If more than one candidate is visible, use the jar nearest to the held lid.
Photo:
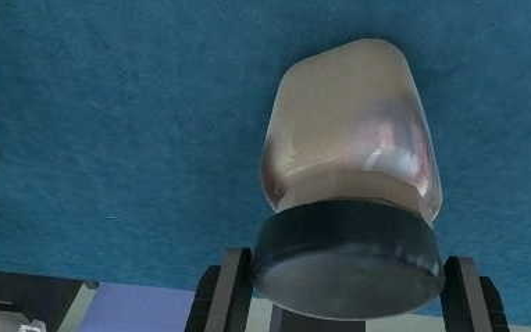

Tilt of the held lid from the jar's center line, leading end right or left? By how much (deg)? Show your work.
Leading end at (346, 251)
10 mm back along its center line: (346, 279)
If it were straight, that would be at (346, 278)
The difference has a component of 0.2 px left
At about 2.9 px/mm, that's 0.2 / 2.9 = 0.1 mm
Its tail end leans asin(0.1 / 10) = 1° that way, so its leading end points right
Answer: right, 1°
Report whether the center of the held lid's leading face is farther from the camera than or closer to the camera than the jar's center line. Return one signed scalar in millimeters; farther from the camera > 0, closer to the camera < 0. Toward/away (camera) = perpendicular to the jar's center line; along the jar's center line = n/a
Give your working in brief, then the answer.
Leading end at (346, 251), jar at (353, 241)
Gap along the axis ≈ 7.0 mm
Pushed straight on, it lands at (346, 234)
Its miss has a component of 6.9 px closer to the camera
Scale that way ≈ 1.3 px/mm
Offset = 6.9 / 1.3 = 5.3 mm
Answer: -5.3
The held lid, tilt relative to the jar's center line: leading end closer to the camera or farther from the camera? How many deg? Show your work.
If it were straight, the held lid would be seen about 63° from end-on
It's seen about 64° from end-on
Its tail end leans 64 - 63 = 1° farther from the camera, so its leading end points closer to the camera
Answer: closer, 1°
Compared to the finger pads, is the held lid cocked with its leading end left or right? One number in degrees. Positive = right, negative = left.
0
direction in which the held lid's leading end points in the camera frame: [0.03, -0.72, 0.70]
